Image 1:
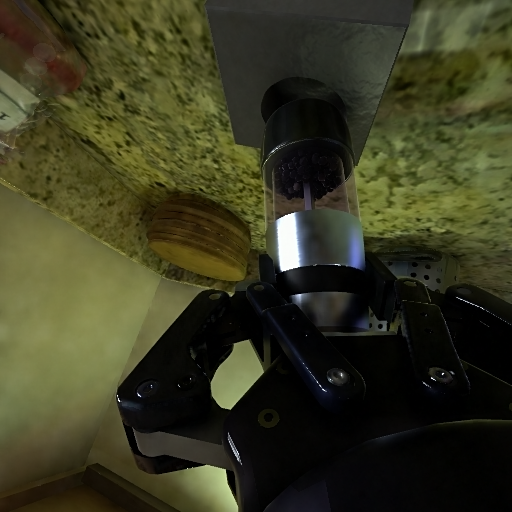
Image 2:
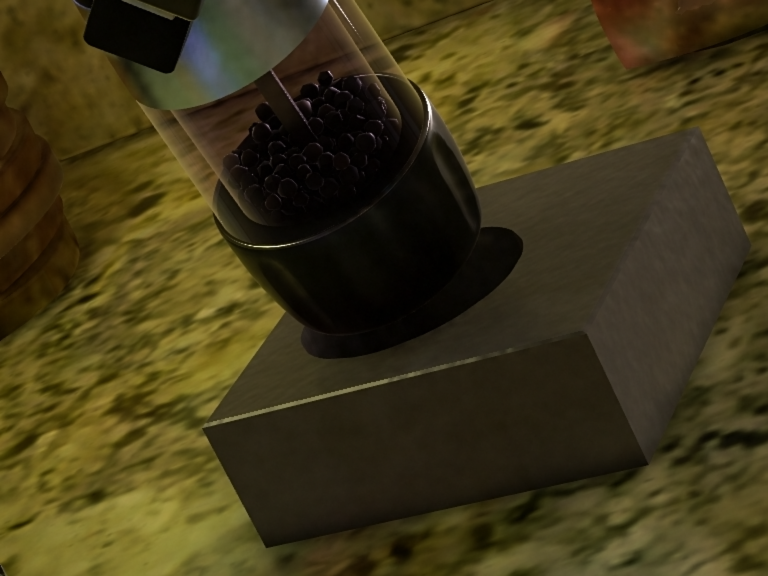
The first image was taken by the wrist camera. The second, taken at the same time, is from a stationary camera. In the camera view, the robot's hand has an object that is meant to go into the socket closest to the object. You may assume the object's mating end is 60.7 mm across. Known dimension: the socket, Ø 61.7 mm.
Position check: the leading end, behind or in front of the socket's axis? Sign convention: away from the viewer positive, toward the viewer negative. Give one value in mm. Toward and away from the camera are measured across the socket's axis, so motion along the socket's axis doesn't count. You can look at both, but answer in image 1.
-0.7
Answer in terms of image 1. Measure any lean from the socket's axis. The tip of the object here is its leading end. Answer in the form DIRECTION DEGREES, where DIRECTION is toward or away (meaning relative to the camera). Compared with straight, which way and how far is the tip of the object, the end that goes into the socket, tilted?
away 5
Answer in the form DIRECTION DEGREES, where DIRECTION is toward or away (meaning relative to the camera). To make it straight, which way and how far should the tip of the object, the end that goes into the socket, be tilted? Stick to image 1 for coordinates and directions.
toward 5
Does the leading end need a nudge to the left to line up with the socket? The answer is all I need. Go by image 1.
Yes
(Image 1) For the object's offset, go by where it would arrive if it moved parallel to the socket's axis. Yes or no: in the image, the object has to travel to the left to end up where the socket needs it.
Yes
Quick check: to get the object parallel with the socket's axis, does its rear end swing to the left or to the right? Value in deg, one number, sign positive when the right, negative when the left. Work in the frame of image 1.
-16
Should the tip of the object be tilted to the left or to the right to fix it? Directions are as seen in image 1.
The tip should be tilted to the right.
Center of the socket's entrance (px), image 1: (302, 116)
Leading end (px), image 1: (303, 130)
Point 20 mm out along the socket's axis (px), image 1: (295, 138)
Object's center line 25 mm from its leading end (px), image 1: (305, 159)
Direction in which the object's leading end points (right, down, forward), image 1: [0.00, -0.92, 0.38]
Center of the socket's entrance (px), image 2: (411, 291)
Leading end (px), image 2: (387, 257)
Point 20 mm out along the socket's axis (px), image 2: (377, 224)
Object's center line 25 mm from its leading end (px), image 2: (339, 188)
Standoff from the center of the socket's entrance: 12.0 mm
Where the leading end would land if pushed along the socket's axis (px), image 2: (407, 298)
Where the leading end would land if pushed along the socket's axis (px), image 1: (307, 117)
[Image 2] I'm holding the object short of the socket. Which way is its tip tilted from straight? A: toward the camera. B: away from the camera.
B
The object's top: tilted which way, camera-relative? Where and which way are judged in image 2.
Toward the camera.
